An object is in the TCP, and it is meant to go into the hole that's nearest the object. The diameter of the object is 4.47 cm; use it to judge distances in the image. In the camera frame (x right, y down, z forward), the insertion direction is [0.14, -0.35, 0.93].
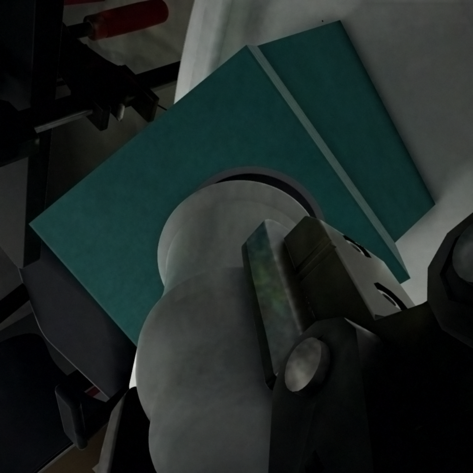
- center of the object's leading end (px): [239, 257]
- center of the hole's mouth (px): [251, 239]
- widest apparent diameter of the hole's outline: 135 px
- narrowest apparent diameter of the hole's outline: 125 px
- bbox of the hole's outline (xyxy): [185, 173, 320, 300]
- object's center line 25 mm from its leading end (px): [240, 304]
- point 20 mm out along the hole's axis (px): [244, 263]
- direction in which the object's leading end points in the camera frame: [0.00, -0.39, 0.92]
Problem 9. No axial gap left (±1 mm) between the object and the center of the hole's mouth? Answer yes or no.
no
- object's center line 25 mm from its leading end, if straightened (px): [225, 299]
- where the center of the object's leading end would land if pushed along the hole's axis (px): [252, 221]
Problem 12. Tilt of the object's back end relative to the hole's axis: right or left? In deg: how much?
8 degrees right
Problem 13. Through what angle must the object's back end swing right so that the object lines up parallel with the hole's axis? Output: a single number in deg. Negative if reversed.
-8
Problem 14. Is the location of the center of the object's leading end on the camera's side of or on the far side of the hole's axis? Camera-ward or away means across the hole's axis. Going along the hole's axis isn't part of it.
camera's side
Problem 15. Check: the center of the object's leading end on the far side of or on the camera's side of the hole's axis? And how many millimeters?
6.3 mm to the camera's side
